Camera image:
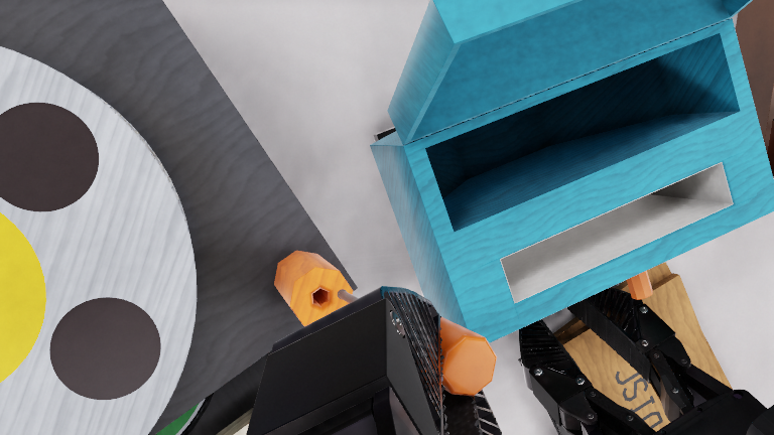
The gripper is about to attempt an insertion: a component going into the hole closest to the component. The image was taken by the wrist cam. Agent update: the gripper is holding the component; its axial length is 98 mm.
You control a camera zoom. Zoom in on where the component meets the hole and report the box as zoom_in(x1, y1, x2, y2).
zoom_in(280, 240, 390, 350)
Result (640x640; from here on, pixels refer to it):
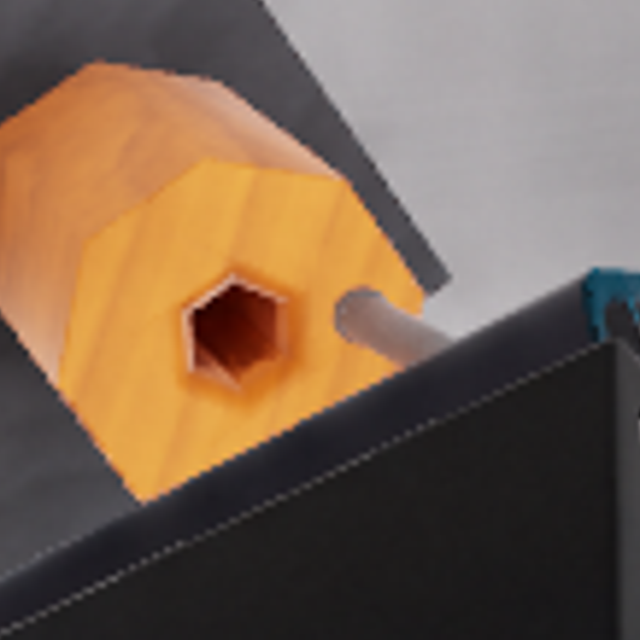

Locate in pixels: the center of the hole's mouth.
[243, 339]

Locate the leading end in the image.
[352, 310]

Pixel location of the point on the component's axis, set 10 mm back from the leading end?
[405, 340]

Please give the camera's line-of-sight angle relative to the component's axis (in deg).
20

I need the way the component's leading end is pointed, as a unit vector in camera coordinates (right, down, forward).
[-0.36, -0.08, 0.93]

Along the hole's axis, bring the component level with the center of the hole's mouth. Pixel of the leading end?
[311, 274]

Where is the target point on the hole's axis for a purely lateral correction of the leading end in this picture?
[281, 379]

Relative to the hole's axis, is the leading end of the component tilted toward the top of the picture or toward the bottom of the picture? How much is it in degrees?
1° down

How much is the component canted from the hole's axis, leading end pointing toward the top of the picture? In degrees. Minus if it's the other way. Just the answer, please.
-1

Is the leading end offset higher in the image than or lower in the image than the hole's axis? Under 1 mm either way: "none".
higher

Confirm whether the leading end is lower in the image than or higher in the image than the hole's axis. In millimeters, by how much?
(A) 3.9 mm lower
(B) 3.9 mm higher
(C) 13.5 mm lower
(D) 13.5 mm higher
B

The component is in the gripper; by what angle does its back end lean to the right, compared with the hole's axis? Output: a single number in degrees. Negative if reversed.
5

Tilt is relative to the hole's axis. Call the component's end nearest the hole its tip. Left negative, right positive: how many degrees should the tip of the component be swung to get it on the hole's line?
5°
